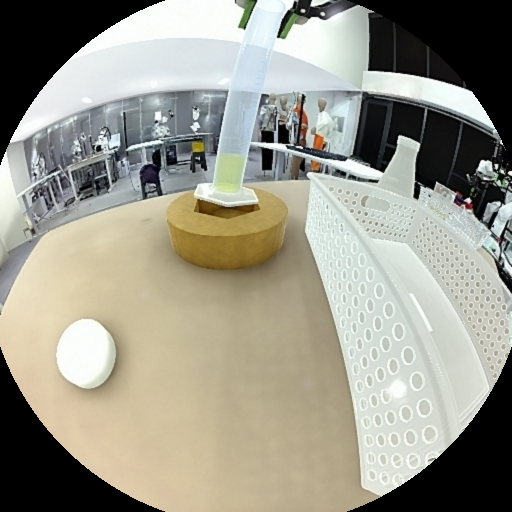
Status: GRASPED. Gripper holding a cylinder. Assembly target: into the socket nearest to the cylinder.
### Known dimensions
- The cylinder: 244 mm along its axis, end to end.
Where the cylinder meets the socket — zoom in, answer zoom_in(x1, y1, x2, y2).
zoom_in(80, 0, 340, 260)
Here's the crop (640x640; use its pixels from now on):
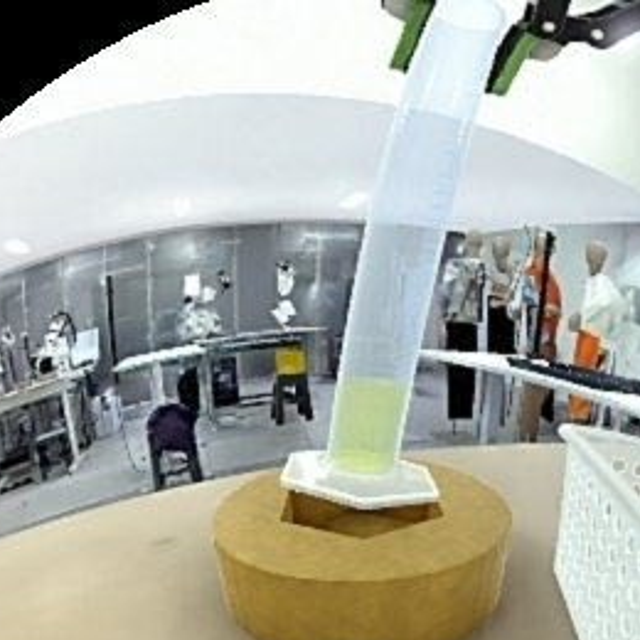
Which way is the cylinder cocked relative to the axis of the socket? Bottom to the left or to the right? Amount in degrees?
Left, 8°
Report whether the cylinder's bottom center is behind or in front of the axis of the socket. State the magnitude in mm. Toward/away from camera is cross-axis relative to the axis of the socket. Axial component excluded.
Unclear from this view: probably between 3.0 mm behind and 16.0 mm behind. A closer look or another angle would help.
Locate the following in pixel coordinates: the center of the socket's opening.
(361, 499)
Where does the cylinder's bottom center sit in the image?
(359, 478)
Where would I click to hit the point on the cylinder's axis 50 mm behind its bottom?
(376, 370)
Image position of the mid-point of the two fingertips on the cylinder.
(444, 79)
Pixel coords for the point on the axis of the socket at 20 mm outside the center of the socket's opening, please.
(361, 457)
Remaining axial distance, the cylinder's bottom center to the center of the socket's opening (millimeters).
8.2 mm
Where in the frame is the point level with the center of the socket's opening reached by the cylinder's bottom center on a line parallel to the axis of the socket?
(359, 494)
